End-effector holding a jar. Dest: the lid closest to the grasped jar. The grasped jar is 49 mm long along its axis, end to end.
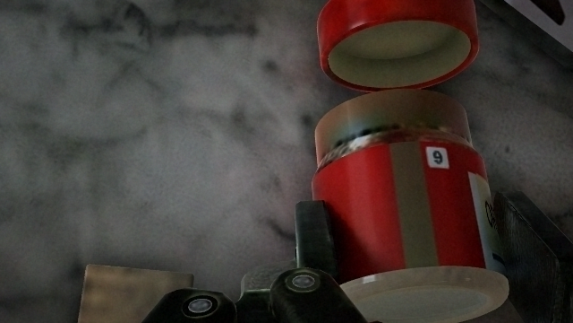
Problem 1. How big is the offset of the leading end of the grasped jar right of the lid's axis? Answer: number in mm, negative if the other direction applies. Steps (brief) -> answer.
Leading end at (389, 128), lid at (398, 59)
Gap along the axis ≈ 20.6 mm
Pushed straight in, it lands at (383, 60)
Its miss has a component of 15.7 px left
Scale that way ≈ 3.65 px/mm
Offset = 15.7 / 3.65 = 4.3 mm
Final answer: -4.3
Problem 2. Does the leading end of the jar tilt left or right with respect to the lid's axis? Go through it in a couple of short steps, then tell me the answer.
Leading end at (389, 128)
30 mm back along its center line: (404, 234)
If it were straight, that would be at (400, 238)
The difference has a component of 4.5 px right
At about 4.04 px/mm, that's 4.5 / 4.04 = 1.1 mm
Its rear end leans asin(1.1 / 30) = 2° that way, so its leading end points left
Final answer: Left
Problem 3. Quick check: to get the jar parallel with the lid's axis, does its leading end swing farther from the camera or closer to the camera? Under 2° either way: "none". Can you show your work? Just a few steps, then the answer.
If it were straight, the jar would be seen about 68° from end-on
It's seen about 62° from end-on
Its rear end leans 68 - 62 = 6° closer to the camera, so its leading end points farther from the camera
Final answer: Closer
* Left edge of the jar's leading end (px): (314, 139)
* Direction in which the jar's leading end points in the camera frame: [-0.06, -0.90, 0.44]
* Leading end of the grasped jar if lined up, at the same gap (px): (406, 127)
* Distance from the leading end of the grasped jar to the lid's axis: 4.3 mm
